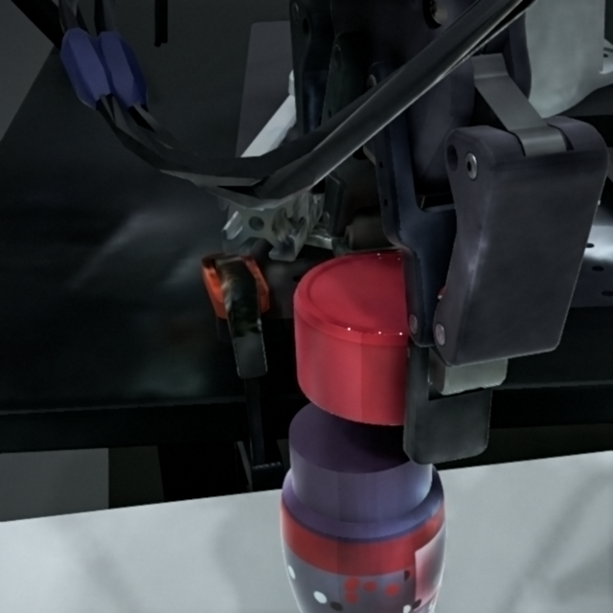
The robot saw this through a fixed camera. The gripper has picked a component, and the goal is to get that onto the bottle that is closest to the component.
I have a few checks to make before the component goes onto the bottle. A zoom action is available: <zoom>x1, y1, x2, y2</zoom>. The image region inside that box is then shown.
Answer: <zoom>190, 190, 540, 540</zoom>
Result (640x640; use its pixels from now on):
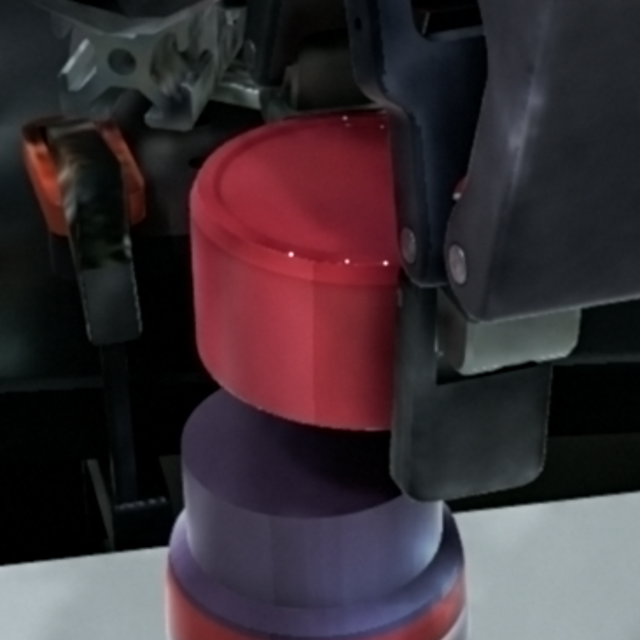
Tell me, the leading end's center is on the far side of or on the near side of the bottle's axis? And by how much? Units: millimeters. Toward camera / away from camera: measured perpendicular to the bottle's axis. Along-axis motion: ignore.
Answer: 6.4 mm to the near side
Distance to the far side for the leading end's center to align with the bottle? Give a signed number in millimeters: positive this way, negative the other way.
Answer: 6.4
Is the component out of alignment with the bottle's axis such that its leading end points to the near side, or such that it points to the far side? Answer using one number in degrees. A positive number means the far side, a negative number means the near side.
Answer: -3
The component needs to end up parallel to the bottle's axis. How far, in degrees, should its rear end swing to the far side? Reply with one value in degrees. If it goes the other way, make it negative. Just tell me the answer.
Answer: -3
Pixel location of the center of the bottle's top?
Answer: (310, 437)
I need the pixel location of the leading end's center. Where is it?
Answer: (364, 339)
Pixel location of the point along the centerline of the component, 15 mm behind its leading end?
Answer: (365, 254)
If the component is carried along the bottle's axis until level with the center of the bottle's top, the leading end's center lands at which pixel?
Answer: (367, 460)
